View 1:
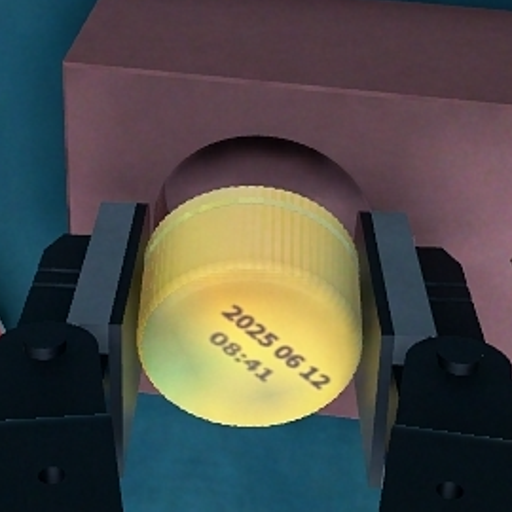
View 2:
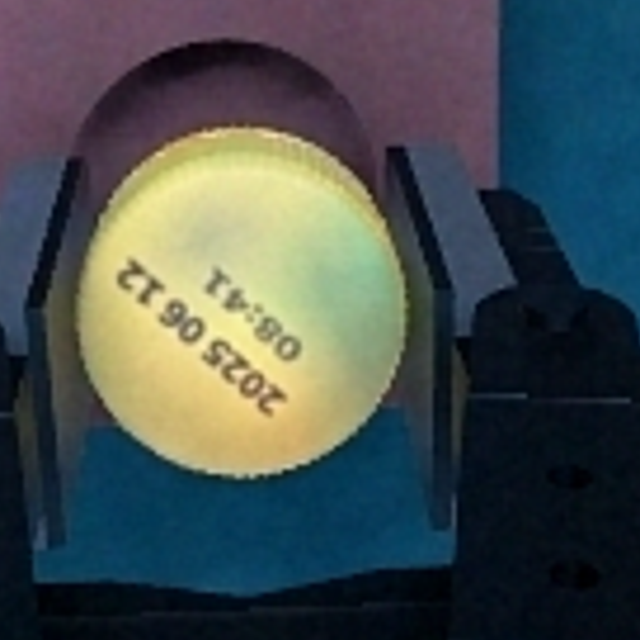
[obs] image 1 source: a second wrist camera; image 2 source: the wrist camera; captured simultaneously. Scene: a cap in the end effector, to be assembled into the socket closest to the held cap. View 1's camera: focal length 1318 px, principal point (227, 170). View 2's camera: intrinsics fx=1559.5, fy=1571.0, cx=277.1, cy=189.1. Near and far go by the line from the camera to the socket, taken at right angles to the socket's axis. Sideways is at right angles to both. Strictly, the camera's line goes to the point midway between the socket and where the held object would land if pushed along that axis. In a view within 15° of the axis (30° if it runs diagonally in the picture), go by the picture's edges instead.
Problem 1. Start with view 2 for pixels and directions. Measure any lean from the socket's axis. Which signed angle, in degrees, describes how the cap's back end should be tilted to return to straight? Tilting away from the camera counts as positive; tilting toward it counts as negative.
+8°
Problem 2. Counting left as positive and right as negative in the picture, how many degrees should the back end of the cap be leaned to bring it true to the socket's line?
-4°
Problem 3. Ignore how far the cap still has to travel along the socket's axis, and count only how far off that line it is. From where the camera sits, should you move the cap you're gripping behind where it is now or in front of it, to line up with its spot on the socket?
In front
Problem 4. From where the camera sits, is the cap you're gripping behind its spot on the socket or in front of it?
Behind
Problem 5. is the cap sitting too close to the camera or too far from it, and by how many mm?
too far from the camera, 4.0 mm
